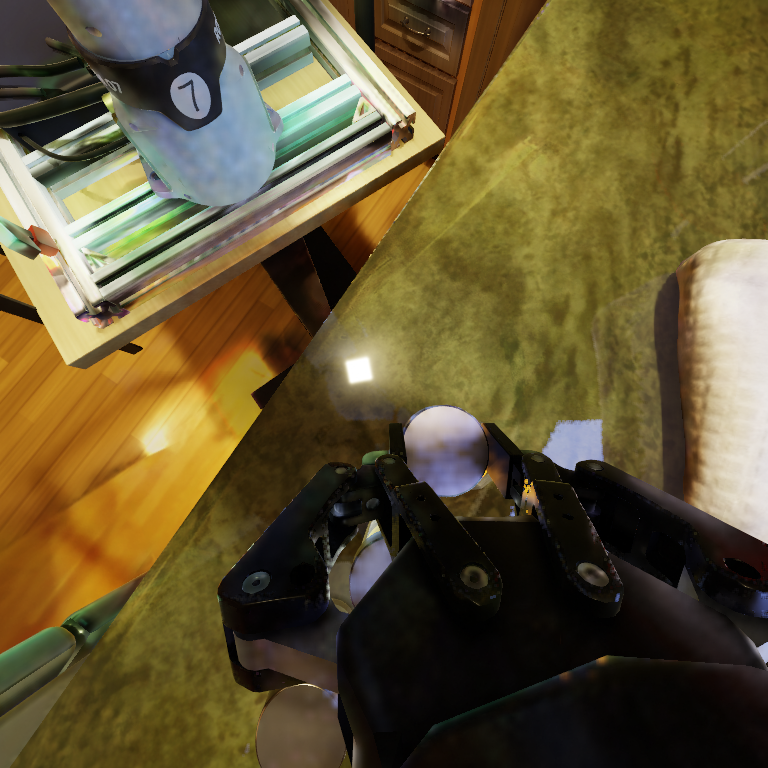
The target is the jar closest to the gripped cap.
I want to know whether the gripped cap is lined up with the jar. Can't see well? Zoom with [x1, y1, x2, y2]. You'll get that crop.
[340, 310, 580, 550]
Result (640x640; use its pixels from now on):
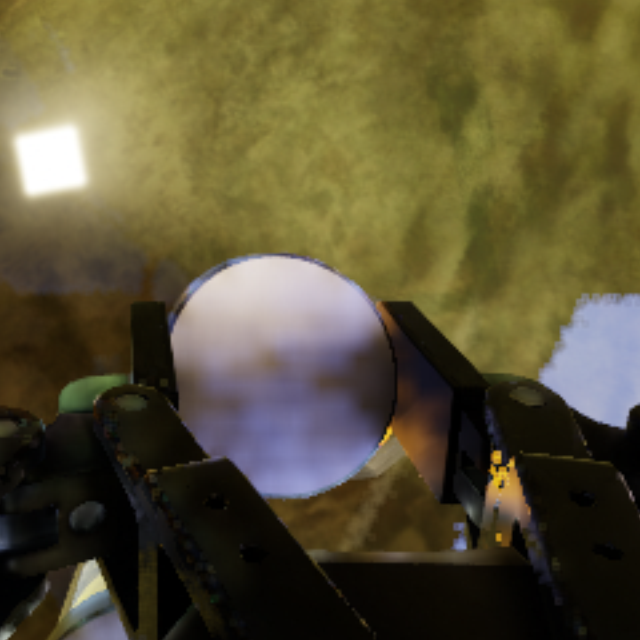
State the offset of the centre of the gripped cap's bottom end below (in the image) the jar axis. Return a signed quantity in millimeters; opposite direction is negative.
-3.0
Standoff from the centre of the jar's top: 3.2 mm
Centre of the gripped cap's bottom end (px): [268, 367]
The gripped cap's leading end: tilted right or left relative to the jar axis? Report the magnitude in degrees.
Right, 3.1 degrees
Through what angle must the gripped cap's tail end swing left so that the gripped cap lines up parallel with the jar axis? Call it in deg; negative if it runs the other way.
-3.1
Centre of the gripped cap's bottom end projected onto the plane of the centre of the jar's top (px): [265, 367]
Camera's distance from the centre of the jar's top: 17.6 cm
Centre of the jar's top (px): [337, 382]
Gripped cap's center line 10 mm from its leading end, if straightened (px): [277, 369]
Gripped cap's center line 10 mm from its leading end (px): [275, 369]
